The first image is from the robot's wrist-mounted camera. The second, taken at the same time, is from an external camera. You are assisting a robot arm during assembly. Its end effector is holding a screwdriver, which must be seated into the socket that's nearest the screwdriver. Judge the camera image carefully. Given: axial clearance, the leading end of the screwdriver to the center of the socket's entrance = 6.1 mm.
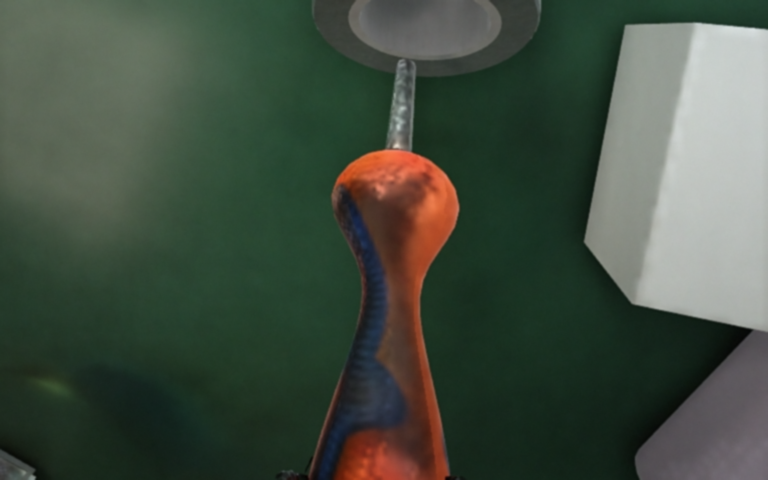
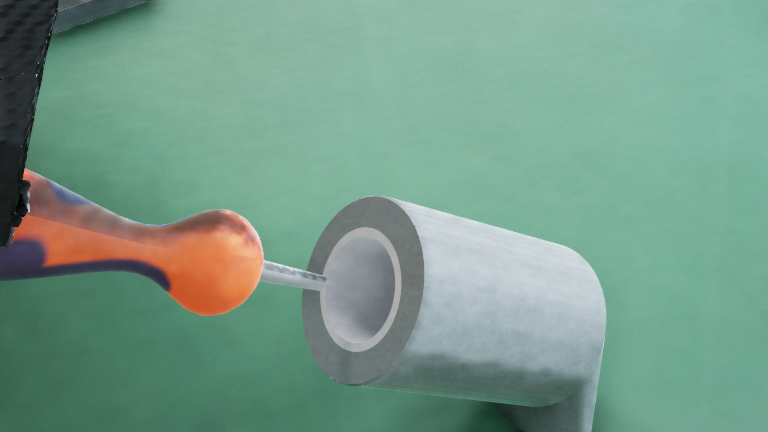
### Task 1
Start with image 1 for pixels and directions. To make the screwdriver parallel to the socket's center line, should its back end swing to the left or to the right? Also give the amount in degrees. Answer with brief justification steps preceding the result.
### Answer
Leading end at (406, 62)
50 mm back along its center line: (386, 366)
If it were straight, that would be at (388, 366)
The difference has a component of 2.7 px to the left
At about 6.65 px/mm, that's 2.7 / 6.65 = 0.4 mm
Its back end leans asin(0.4 / 50) = 0° that way
Answer: 0°
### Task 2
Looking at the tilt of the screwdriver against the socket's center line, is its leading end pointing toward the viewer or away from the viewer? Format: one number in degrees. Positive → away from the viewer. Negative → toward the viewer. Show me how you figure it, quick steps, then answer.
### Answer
If it were straight, the screwdriver would be seen about 62° from end-on
It's seen about 63° from end-on
Its back end leans 63 - 62 = 1° away from the viewer, so its leading end points toward the viewer
Answer: -1
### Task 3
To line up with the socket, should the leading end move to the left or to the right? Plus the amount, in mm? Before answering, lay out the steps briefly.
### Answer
Leading end at (406, 62), socket at (424, 24)
Gap along the axis ≈ 6.1 mm
Pushed straight in, it lands at (408, 29)
Its miss has a component of 15.9 px to the left
Scale that way ≈ 5.96 px/mm
Offset = 15.9 / 5.96 = 2.7 mm
Answer: 2.7 mm right
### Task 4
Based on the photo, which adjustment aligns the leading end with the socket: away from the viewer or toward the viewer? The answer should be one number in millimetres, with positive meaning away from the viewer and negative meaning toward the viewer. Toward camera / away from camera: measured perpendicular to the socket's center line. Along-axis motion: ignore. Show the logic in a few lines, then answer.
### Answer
Image 1: leading end at (406, 62), socket at (424, 24)
Image 2: leading end at (324, 283), socket at (358, 288)
Let g be the gap along the axis, d the offset away from image 1's camera, and s the offset to the right in image 1
s ≈ -2.7 mm
In image 1 it looks 6.1 mm out along the axis: 0.85 g + 0.52 d + 0.01 s = 6.1
In image 2 it looks 0.3 mm across the axis (down is positive): 0.9 d + 0.43 s = 0.3
Solving: g = 6.2 mm, d = 1.6 mm
Answer: -1.6
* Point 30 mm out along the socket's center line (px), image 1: (415, 197)
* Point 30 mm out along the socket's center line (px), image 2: (228, 263)
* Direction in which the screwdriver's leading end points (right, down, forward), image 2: [0.76, 0.19, 0.63]
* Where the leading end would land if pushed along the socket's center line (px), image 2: (348, 288)
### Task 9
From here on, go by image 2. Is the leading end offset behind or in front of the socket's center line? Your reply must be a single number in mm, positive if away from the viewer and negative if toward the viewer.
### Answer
3.1
